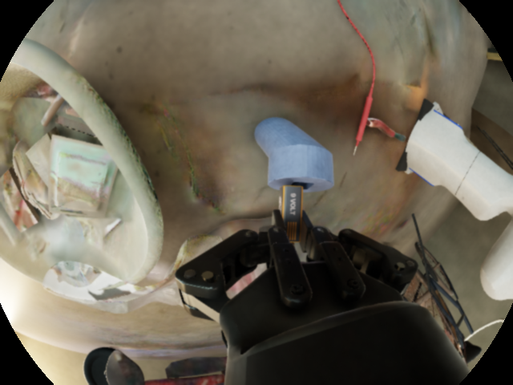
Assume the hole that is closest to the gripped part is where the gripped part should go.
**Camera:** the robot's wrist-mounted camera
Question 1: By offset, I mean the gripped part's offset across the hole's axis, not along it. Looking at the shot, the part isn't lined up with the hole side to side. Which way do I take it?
Right
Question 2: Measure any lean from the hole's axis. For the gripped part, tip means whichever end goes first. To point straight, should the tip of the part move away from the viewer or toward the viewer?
away
